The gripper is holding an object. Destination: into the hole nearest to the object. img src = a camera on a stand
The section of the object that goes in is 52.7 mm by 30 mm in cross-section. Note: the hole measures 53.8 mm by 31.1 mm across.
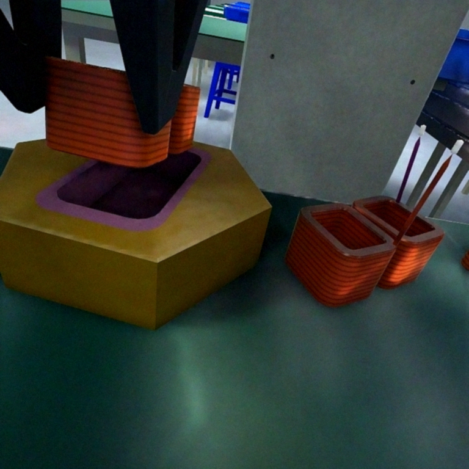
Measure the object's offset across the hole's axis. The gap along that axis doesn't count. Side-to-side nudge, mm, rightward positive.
2.6 mm

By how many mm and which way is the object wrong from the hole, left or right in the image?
2.6 mm left

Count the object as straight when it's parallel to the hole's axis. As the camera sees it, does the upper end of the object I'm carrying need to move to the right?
No

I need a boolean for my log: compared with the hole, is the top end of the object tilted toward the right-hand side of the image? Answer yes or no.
yes

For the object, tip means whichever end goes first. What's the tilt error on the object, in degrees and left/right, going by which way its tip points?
5° left

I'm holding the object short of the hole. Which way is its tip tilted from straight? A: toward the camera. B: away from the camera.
A

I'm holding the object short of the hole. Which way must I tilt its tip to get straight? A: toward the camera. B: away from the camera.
B

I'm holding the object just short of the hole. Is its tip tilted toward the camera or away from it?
Toward the camera.

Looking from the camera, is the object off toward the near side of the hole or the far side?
Far side

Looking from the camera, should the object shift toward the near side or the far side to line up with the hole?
Near side
